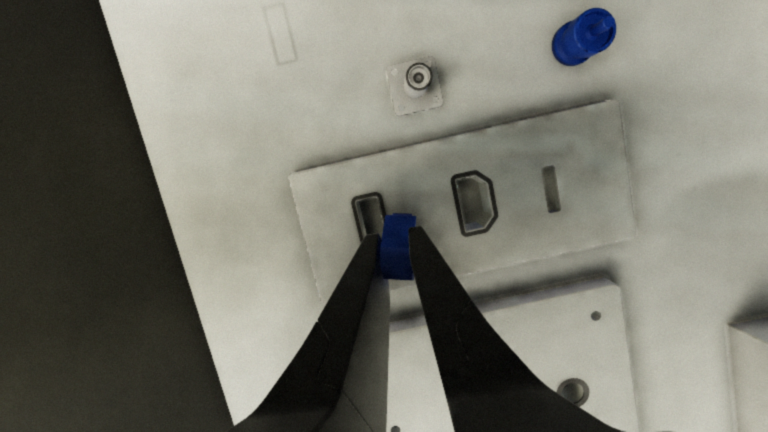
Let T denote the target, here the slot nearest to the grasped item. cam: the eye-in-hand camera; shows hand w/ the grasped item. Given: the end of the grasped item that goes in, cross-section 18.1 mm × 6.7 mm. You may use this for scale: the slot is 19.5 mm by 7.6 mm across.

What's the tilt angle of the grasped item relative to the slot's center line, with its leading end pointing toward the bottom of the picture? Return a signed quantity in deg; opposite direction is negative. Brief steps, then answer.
Leading end at (401, 238)
20 mm back along its center line: (397, 257)
If it were straight, that would be at (405, 252)
The difference has a component of 4.7 px toward the bottom of the picture
At about 3.29 px/mm, that's 4.7 / 3.29 = 1.4 mm
Its tail end leans asin(1.4 / 20) = 4° that way, so its leading end points toward the top of the picture
=> -4

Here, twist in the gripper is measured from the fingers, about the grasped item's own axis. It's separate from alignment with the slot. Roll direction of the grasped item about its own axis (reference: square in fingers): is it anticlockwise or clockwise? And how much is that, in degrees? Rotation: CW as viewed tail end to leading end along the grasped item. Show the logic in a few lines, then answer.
Across its leading end, its midline runs from (392, 238) to (411, 238)
Square in the fingers, that would run from (392, 240) to (411, 236)
So it's rolled about 12° clockwise
=> 12° clockwise

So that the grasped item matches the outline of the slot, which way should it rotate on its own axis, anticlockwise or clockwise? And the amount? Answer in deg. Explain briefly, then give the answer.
Across its leading end, its midline runs from (392, 238) to (411, 238)
Matched to the slot, that would run from (392, 240) to (411, 236)
So it's rolled about 14° clockwise
=> 14° anticlockwise

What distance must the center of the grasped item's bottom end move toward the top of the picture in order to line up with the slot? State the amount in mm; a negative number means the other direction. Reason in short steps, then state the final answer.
Leading end at (401, 238), slot at (372, 225)
Gap along the axis ≈ 3.0 mm
Pushed straight in, it lands at (401, 236)
Its miss has a component of 11.0 px toward the bottom of the picture
Scale that way ≈ 2.76 px/mm
Offset = 11.0 / 2.76 = 4.0 mm
=> +4.0
